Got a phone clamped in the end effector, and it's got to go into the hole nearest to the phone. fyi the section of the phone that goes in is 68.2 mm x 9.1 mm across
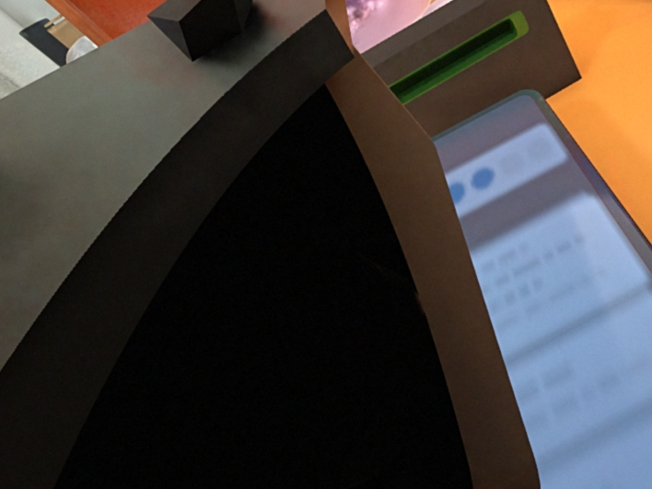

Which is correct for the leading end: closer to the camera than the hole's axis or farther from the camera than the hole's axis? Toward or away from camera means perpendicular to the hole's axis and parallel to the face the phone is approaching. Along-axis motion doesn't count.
Farther
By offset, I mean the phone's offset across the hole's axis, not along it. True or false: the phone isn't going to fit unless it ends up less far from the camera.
True
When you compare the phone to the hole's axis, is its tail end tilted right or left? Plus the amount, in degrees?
0 degrees
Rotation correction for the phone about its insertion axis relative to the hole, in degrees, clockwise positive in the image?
-2
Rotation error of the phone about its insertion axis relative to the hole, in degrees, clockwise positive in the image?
+2
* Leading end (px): (465, 127)
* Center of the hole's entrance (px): (450, 64)
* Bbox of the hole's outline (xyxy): [379, 16, 519, 109]
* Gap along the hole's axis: 28.6 mm
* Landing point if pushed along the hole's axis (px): (453, 93)
